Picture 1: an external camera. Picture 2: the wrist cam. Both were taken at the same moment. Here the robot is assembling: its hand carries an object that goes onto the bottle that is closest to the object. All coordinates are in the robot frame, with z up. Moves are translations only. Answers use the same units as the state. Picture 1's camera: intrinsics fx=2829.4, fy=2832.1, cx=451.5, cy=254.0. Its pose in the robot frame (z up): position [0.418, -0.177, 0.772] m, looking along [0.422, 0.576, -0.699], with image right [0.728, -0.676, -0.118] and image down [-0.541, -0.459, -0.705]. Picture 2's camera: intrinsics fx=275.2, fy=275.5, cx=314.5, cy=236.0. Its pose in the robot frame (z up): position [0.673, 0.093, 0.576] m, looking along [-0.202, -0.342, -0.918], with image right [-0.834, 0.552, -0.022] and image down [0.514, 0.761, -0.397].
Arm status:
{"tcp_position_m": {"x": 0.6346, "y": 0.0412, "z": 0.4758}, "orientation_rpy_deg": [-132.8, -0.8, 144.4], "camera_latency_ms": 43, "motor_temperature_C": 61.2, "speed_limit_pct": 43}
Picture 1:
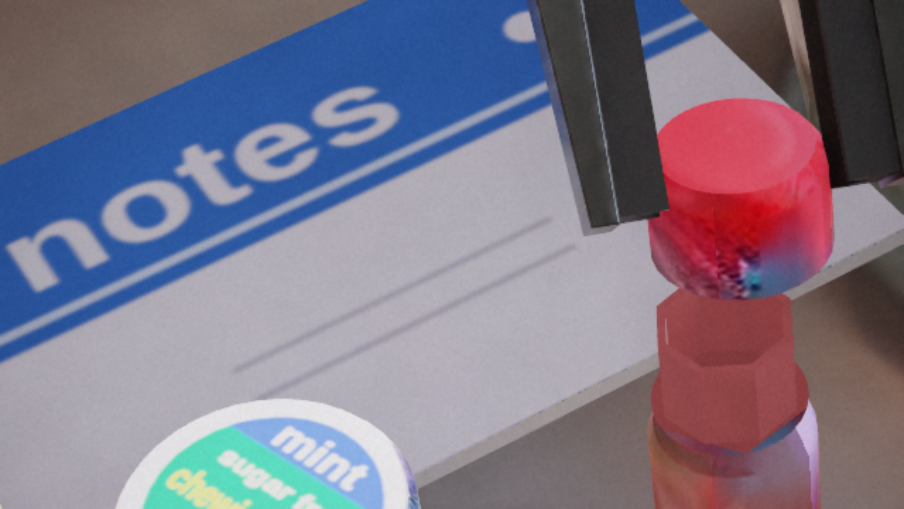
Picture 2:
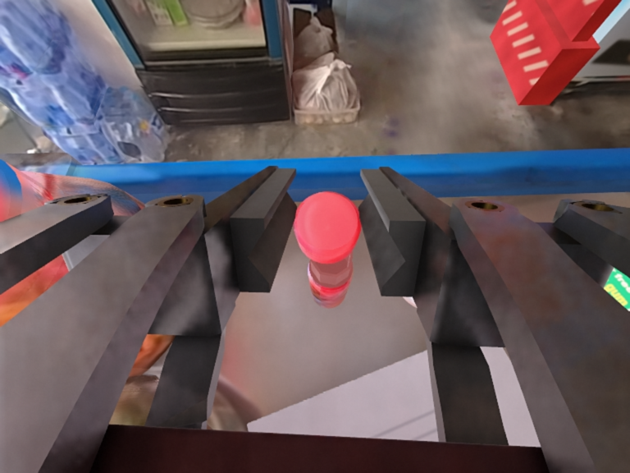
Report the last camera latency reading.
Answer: 43 ms
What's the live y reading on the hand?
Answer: 0.0412 m
